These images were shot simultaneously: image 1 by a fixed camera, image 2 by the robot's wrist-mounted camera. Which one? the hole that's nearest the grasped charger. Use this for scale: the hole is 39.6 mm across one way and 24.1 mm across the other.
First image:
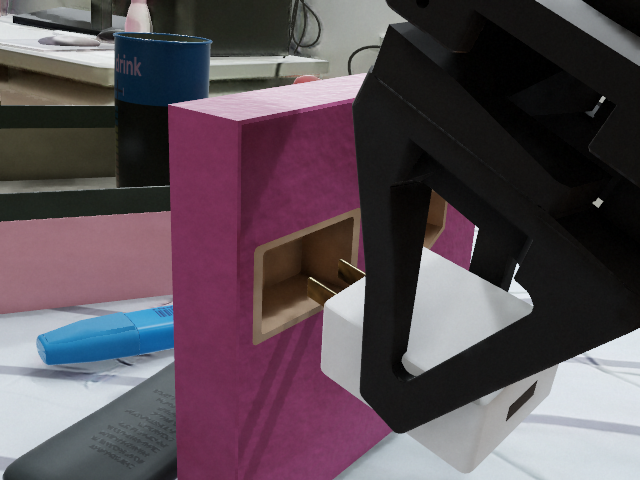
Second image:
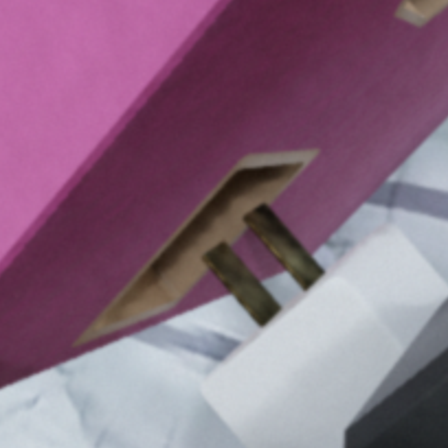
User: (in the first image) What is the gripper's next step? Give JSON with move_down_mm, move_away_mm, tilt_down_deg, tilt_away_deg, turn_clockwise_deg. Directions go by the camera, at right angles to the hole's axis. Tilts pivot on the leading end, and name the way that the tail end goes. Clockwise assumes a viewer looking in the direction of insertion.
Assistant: {"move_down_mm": 0.3, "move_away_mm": -5.2, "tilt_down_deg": -10, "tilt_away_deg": -1, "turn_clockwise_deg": 11}
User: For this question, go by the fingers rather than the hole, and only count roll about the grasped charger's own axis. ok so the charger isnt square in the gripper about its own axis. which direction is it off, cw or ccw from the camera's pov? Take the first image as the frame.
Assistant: ccw
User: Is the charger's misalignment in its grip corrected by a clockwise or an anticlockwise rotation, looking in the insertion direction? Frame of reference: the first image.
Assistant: Clockwise
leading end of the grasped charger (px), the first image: (324, 276)
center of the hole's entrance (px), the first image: (310, 272)
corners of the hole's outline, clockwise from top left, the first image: (263, 251), (354, 215), (349, 290), (261, 335)
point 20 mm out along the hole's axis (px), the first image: (368, 294)
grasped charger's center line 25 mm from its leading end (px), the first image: (391, 319)
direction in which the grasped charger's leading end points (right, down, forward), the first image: [-0.72, -0.42, 0.56]
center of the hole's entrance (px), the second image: (203, 242)
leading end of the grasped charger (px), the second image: (232, 229)
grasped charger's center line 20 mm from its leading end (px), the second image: (305, 314)
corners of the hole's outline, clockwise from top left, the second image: (237, 169), (306, 161), (177, 299), (89, 332)
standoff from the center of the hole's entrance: 1.5 mm
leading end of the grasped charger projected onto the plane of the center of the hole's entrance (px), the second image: (227, 223)
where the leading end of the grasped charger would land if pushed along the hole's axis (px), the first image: (320, 275)
